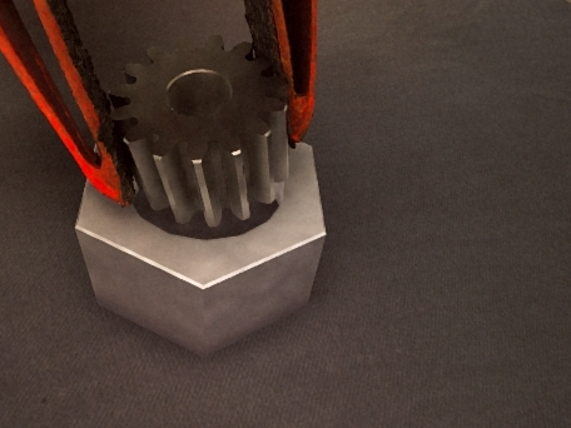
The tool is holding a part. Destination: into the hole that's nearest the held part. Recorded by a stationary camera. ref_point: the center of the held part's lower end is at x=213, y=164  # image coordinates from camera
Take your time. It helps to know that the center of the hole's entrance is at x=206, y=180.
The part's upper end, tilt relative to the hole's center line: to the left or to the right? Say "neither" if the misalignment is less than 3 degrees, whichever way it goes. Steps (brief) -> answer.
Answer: Bottom at x=213, y=164
20 mm back along its center line: x=202, y=109
If it were straight, that would be at x=214, y=101
The difference has a component of 12.1 px to the left
At about 4.14 px/mm, that's 12.1 / 4.14 = 2.9 mm
Its upper end leans asin(2.9 / 20) = 8° that way, so its bottom points to the right
So: left

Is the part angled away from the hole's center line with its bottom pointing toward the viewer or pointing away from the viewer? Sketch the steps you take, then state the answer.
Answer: Bottom at x=213, y=164
20 mm back along its center line: x=202, y=109
If it were straight, that would be at x=214, y=101
The difference has a component of 6.9 px toward the viewer
At about 2.41 px/mm, that's 6.9 / 2.41 = 2.9 mm
Its upper end leans asin(2.9 / 20) = 8° that way, so its bottom points away from the viewer
So: away
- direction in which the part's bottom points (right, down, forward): [0.00, 0.49, 0.87]
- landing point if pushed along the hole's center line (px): x=213, y=176
